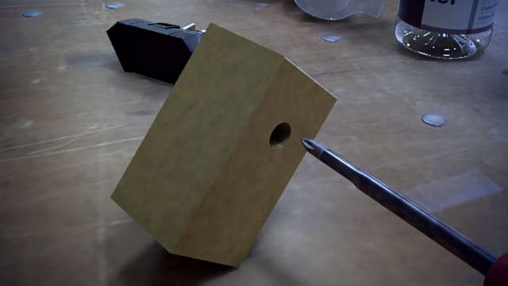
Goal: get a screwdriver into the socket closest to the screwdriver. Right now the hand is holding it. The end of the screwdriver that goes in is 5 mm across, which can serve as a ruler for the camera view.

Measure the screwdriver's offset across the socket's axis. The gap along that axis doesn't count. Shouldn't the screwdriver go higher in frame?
No
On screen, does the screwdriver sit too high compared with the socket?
Yes
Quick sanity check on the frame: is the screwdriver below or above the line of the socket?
Above
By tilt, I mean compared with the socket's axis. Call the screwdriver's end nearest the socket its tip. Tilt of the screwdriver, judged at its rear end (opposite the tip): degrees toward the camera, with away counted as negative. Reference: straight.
-2.4°
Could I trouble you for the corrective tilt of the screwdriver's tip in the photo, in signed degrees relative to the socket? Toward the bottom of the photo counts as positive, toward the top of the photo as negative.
+3.4°
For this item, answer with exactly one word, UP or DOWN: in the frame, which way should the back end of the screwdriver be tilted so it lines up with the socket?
UP
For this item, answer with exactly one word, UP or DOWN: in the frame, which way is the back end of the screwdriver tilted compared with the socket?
DOWN
